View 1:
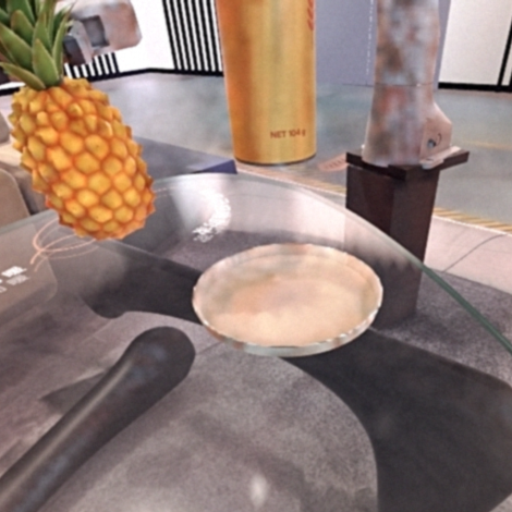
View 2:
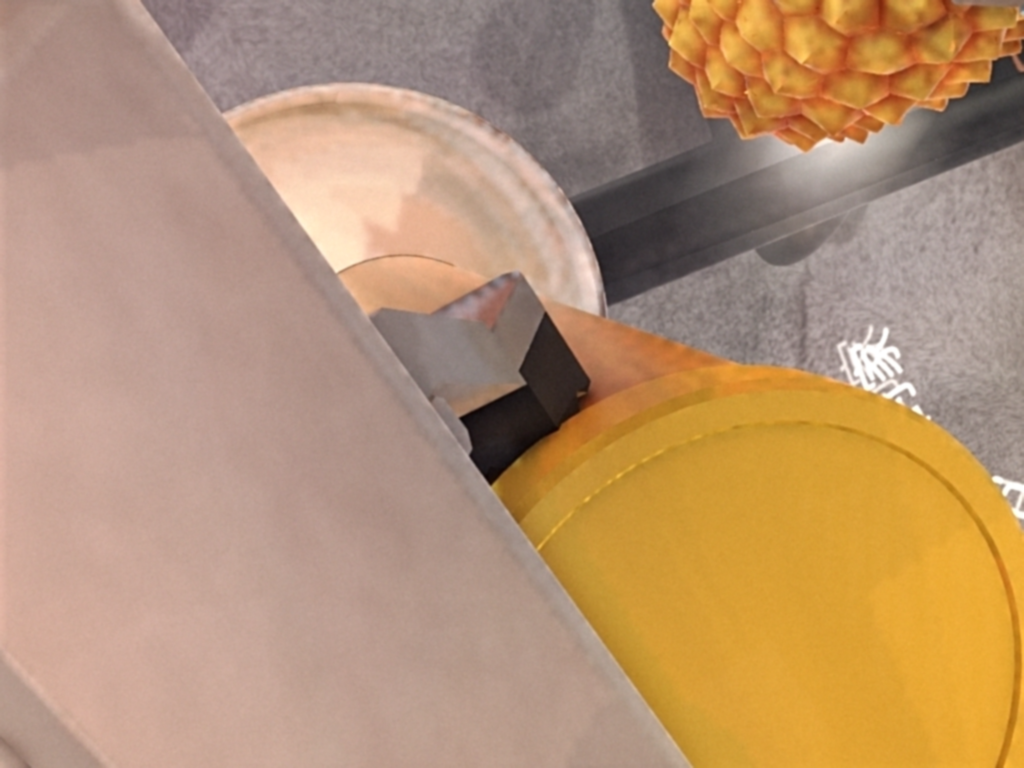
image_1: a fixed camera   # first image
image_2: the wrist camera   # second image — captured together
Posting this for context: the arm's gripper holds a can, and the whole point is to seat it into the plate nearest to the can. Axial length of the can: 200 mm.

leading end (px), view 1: [275, 154]
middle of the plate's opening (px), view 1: [287, 285]
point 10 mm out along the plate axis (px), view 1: [286, 277]
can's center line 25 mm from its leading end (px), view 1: [273, 122]
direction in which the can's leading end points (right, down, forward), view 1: [0.02, 0.81, 0.59]
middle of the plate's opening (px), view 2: [360, 348]
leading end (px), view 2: [401, 383]
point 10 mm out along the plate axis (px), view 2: [364, 352]
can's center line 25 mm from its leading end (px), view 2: [419, 400]
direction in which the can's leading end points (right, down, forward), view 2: [-0.27, -0.17, 0.95]
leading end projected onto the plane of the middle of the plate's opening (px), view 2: [336, 320]
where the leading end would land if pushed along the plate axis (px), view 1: [283, 293]
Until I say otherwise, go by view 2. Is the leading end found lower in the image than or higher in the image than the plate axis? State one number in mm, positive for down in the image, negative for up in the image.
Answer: -11
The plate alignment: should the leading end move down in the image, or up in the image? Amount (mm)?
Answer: 11 mm down
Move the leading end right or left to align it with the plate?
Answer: right
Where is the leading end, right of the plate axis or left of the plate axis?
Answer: left
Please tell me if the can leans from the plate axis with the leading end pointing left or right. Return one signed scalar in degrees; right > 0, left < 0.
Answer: 0
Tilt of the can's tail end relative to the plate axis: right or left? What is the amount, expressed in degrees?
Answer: 0°
